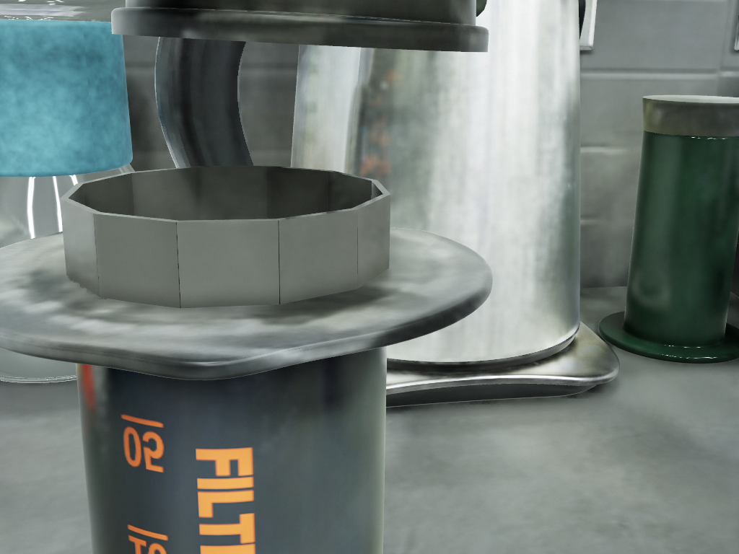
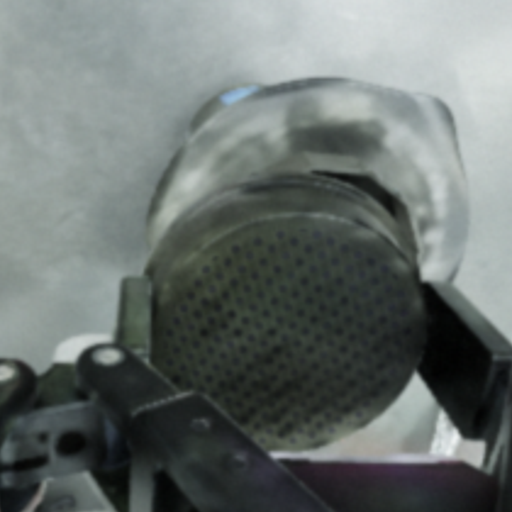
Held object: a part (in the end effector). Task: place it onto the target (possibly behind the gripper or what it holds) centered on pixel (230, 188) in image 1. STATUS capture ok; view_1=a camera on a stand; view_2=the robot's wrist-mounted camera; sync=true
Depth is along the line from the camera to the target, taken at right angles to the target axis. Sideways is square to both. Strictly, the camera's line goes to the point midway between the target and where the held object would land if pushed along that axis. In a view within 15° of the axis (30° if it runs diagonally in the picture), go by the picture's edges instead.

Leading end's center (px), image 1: [303, 45]
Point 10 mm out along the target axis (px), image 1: [228, 137]
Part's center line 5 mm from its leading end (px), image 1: [303, 19]
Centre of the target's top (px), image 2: [318, 268]
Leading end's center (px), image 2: [274, 311]
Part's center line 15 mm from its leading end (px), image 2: [285, 339]
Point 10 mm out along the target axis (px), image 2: [326, 282]
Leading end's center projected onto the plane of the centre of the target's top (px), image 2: [257, 268]
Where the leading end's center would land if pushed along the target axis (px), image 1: [304, 179]

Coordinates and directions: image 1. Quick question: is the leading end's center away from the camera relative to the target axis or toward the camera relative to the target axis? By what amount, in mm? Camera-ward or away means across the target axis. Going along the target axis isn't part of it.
Away, 10.8 mm

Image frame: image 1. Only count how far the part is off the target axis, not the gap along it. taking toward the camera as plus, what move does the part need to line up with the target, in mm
+10.8 mm

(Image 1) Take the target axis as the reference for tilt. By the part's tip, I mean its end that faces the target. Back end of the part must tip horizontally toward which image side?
Left

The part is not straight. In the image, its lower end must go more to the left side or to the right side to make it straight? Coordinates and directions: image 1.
right

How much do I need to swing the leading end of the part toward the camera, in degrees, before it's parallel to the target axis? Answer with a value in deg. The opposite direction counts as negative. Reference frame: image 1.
-1

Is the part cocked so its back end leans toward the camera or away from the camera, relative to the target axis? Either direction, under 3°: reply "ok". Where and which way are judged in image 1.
ok

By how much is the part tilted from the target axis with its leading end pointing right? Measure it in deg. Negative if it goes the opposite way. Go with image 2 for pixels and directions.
1

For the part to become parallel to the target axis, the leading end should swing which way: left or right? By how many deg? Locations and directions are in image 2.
Left, 1°
